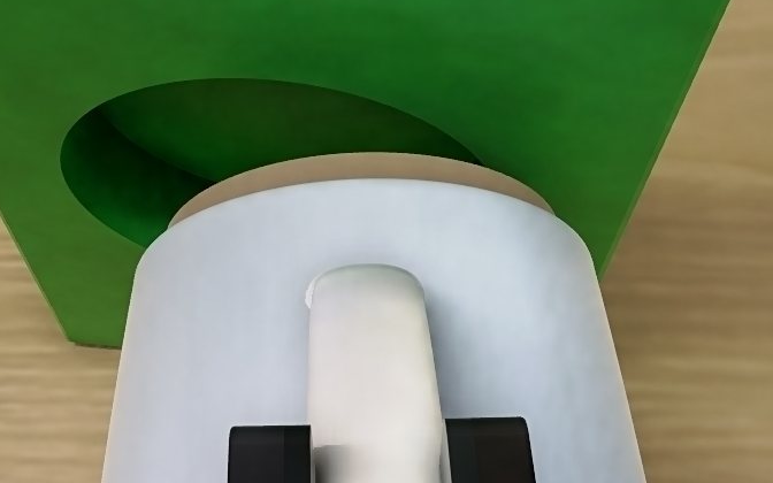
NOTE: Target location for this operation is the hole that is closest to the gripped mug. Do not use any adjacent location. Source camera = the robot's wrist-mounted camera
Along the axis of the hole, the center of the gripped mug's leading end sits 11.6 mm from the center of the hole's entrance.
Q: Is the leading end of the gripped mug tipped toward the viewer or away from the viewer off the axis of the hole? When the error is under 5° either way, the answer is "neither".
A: neither
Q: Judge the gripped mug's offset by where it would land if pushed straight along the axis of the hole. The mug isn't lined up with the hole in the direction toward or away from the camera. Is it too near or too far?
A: Too near
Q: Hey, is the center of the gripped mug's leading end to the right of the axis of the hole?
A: Yes
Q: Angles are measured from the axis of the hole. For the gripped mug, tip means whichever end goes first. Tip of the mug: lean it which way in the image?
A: Right
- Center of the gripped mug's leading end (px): (360, 245)
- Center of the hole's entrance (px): (278, 197)
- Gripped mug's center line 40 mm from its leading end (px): (369, 470)
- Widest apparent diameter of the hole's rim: 443 px
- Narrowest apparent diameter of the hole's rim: 200 px
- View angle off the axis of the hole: 63°
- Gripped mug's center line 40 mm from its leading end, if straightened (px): (339, 469)
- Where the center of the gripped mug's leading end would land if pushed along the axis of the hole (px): (366, 188)
